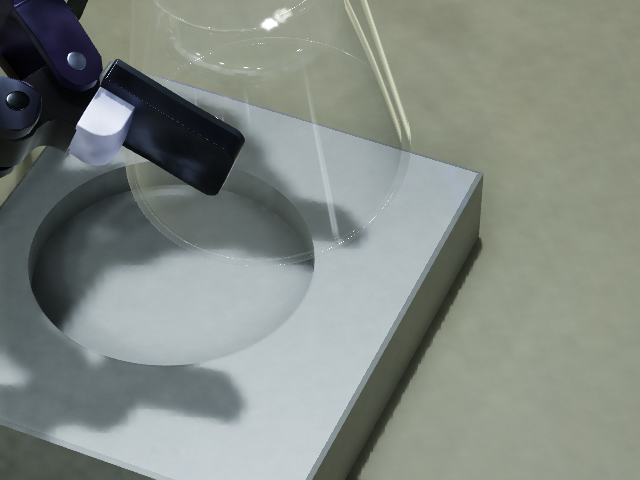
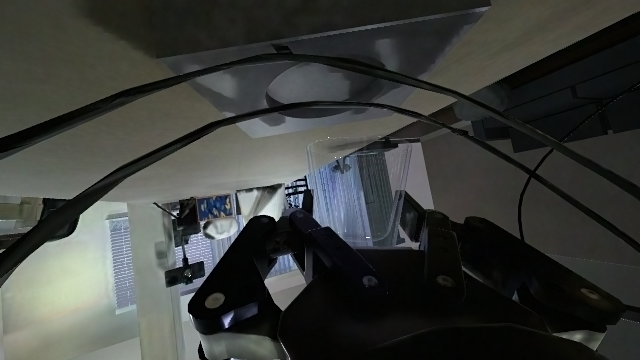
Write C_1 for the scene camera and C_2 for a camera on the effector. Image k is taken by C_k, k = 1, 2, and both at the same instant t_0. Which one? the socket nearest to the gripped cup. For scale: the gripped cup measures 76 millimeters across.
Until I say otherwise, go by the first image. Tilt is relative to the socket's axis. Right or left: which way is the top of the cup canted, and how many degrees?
Left, 5 degrees
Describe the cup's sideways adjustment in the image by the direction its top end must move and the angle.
Right, 5°
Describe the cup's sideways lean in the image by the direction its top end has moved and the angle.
Left, 5°
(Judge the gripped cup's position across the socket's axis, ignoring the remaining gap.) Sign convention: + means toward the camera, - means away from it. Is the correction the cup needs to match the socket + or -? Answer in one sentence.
The correction is +.
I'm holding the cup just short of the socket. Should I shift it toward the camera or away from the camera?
I should shift it toward the camera.
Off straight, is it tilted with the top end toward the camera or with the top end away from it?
Top toward
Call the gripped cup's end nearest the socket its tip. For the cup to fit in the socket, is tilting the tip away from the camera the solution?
No
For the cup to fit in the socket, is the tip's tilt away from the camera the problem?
Yes
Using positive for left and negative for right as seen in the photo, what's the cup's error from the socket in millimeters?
-27.0 mm
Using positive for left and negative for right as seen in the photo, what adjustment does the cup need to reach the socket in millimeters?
+27.0 mm
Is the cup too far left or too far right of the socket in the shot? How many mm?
Right, 27.0 mm
